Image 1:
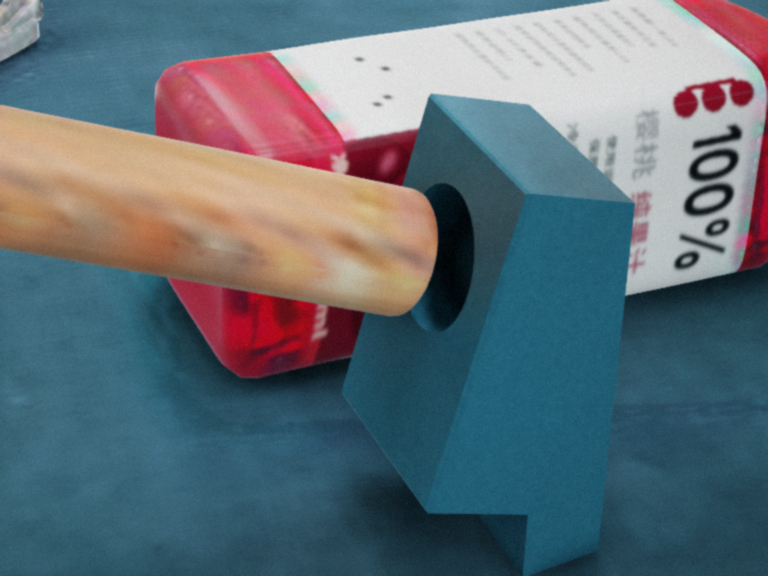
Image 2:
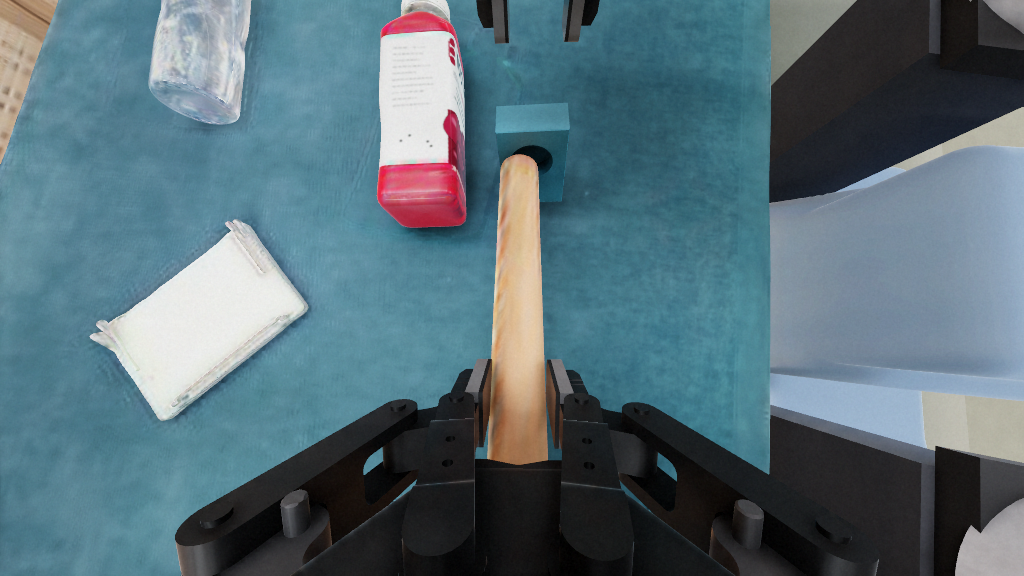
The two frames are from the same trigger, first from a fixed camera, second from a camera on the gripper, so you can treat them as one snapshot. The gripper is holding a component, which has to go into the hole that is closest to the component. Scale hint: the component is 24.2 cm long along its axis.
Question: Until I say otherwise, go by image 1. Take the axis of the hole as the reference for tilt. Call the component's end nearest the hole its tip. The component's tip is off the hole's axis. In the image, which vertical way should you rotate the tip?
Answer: Up
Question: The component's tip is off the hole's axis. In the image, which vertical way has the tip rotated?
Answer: Down
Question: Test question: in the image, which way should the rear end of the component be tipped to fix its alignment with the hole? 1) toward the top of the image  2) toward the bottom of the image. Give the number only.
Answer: 2
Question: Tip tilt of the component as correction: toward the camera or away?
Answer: As correction, the tip should be tilted 3° toward the camera.
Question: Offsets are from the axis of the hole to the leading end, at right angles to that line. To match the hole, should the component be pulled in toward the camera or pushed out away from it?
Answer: Pulled in
